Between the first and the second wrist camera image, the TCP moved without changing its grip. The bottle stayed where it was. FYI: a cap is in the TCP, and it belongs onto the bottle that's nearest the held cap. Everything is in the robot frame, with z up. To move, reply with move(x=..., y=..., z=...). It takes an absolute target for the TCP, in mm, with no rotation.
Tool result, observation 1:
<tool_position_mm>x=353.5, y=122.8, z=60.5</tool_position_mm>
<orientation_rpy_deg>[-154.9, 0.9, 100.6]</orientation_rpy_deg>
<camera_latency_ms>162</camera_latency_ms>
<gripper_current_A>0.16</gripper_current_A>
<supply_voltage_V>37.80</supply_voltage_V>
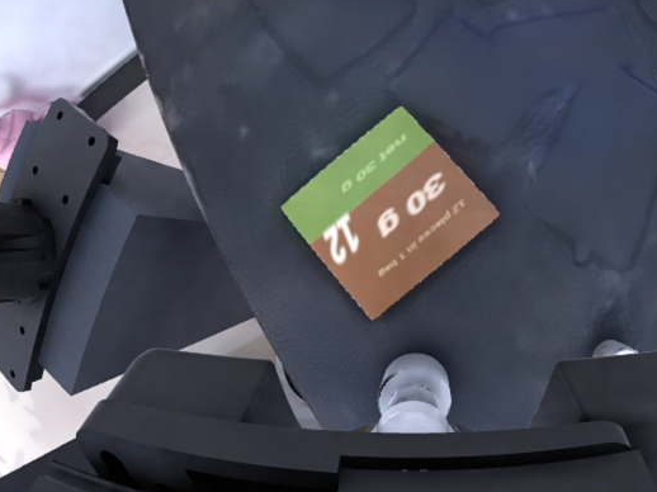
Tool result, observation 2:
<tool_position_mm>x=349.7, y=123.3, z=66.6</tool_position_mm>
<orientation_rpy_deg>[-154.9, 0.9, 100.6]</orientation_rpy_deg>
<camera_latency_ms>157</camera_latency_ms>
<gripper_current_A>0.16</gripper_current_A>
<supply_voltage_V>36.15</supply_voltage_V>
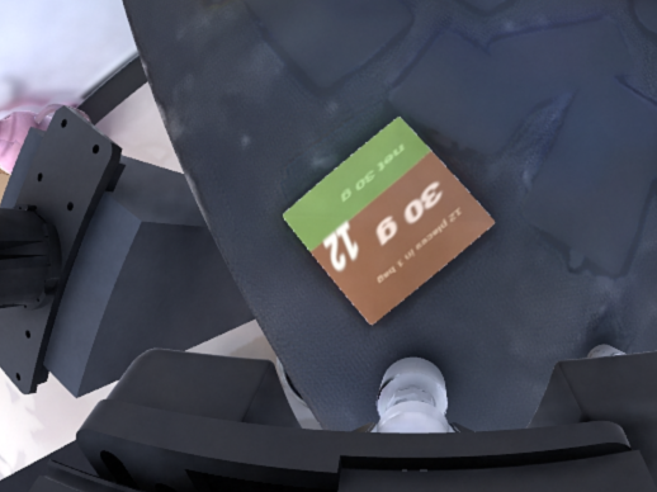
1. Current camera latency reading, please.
157 ms
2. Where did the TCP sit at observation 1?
x=353.5, y=122.8, z=60.5
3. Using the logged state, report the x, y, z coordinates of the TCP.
x=349.7, y=123.3, z=66.6
